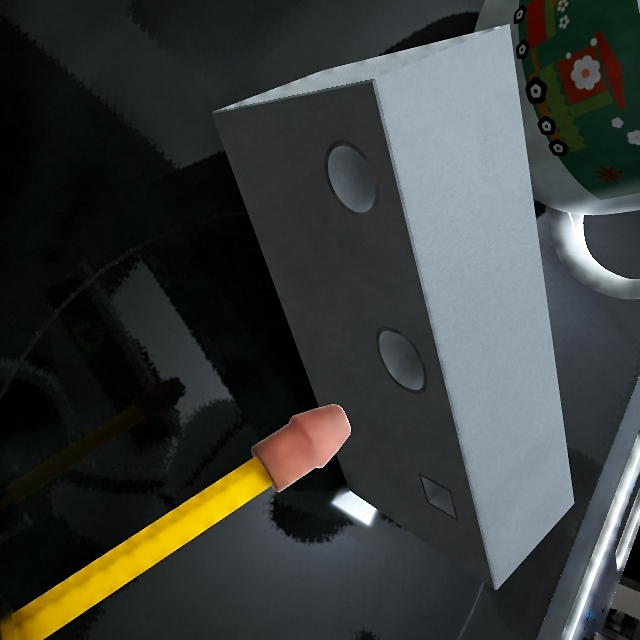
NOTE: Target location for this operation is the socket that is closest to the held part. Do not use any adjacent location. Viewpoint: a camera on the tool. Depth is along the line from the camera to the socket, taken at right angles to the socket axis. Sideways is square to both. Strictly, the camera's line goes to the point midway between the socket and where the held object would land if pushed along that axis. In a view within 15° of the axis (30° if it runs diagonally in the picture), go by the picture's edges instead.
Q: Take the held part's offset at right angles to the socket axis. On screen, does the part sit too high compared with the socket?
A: No
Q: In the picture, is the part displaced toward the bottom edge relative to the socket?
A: Yes
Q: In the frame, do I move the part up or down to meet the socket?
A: up
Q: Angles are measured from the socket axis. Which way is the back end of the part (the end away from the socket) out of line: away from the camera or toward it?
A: Away from the camera
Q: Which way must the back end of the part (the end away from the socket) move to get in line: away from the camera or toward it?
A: Toward it
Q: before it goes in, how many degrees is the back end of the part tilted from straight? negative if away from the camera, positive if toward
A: -8°
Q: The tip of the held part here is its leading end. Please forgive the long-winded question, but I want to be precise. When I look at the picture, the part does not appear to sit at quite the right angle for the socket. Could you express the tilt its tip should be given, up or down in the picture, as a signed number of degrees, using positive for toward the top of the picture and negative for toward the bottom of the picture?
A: +3°
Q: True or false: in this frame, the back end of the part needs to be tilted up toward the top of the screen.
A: False
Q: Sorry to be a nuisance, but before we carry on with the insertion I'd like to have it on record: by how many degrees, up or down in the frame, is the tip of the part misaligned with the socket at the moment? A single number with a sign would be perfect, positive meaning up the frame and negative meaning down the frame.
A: -3°
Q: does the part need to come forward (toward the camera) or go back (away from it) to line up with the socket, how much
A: forward, 3 mm
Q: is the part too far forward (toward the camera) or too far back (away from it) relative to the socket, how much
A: too far back, 3 mm
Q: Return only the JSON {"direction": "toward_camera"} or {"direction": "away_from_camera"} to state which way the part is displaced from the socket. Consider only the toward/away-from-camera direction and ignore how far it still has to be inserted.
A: {"direction": "away_from_camera"}
